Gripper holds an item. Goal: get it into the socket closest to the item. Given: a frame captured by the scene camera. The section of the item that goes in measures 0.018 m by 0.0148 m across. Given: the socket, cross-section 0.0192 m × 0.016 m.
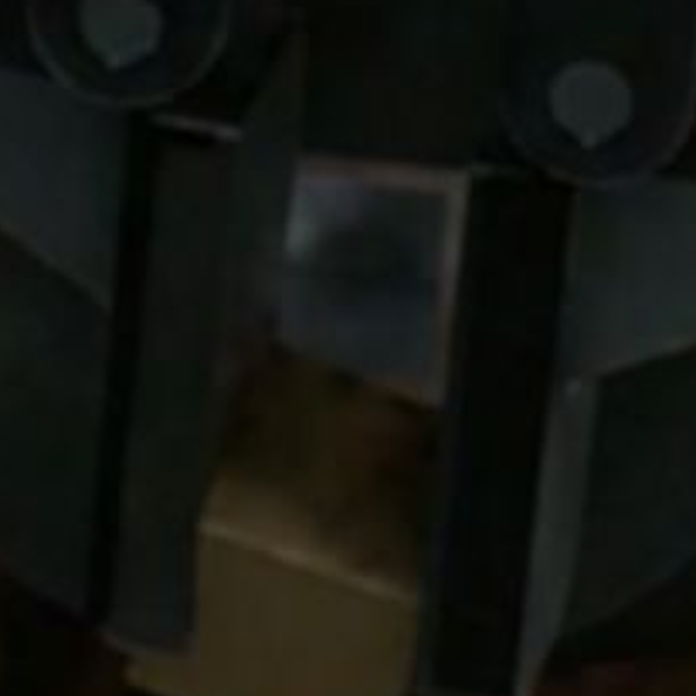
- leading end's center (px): (344, 464)
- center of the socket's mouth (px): (300, 272)
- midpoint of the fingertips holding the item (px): (330, 619)
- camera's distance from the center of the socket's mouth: 50.7 cm
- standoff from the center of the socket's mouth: 20.6 mm
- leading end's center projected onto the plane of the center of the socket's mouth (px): (387, 284)

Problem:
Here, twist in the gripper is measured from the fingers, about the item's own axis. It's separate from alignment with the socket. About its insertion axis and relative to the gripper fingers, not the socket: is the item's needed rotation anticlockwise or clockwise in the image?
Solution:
anticlockwise

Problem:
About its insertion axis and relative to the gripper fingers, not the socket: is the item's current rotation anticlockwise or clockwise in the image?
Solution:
clockwise

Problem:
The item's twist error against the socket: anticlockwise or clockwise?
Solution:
The twist error is clockwise.

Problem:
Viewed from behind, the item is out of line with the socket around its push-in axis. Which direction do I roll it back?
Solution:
Counterclockwise
